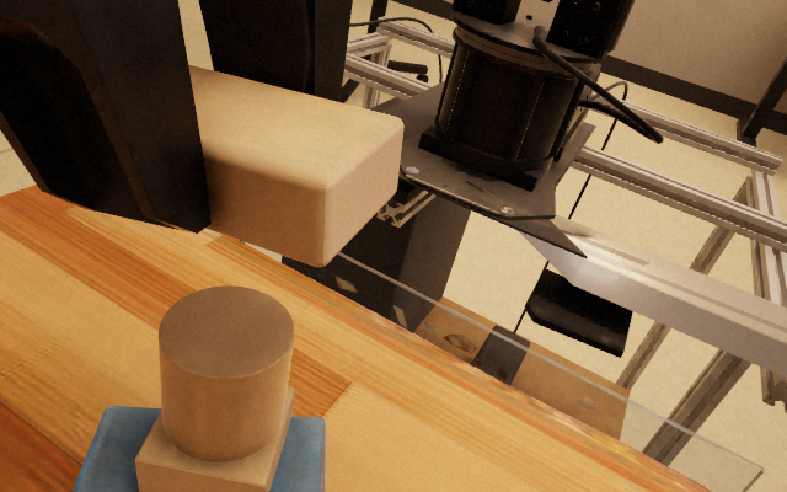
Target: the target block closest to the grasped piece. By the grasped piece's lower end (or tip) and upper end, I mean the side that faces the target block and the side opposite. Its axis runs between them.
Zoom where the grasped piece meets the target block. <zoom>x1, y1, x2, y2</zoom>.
<zoom>0, 0, 490, 490</zoom>
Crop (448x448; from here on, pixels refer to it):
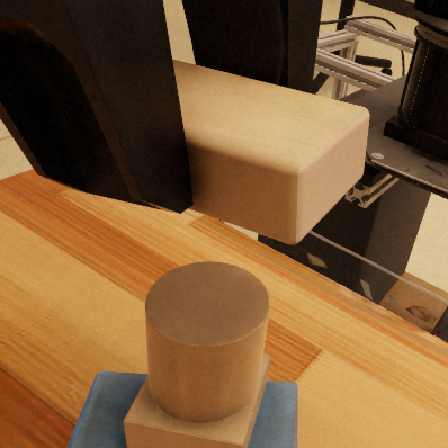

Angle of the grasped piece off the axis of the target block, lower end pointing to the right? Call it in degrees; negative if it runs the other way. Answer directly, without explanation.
6.6

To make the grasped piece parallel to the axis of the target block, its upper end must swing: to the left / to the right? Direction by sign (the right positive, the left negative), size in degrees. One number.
6.6

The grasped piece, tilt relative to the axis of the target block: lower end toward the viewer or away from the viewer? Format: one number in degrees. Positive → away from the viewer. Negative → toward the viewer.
-1.5

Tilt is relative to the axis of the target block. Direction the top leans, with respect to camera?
Away from the camera.
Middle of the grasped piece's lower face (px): (198, 166)
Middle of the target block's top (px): (209, 299)
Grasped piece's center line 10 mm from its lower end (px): (194, 120)
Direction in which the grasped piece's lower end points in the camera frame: [-0.09, 0.82, 0.56]
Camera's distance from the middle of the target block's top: 13.1 cm
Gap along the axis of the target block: 36.5 mm
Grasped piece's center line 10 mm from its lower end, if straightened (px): (200, 121)
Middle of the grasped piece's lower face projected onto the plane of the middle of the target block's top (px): (193, 297)
